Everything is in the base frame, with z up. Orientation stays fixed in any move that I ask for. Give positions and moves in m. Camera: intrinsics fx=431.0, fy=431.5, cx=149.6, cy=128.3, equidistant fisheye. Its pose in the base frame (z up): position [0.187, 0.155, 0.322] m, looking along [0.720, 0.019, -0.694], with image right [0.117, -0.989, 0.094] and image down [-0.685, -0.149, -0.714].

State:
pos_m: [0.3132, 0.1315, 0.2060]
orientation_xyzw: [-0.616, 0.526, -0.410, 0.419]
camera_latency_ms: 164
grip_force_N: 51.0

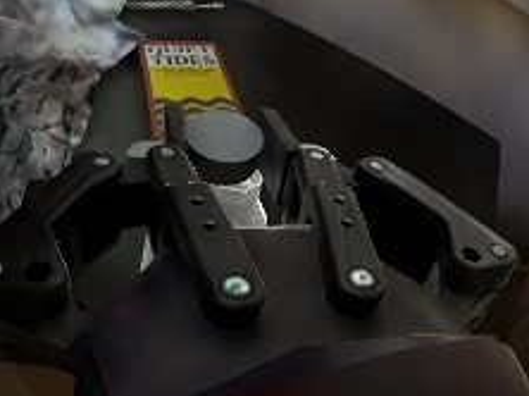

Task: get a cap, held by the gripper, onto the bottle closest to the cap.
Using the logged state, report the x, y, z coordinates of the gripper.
[0.3132, 0.1315, 0.2060]
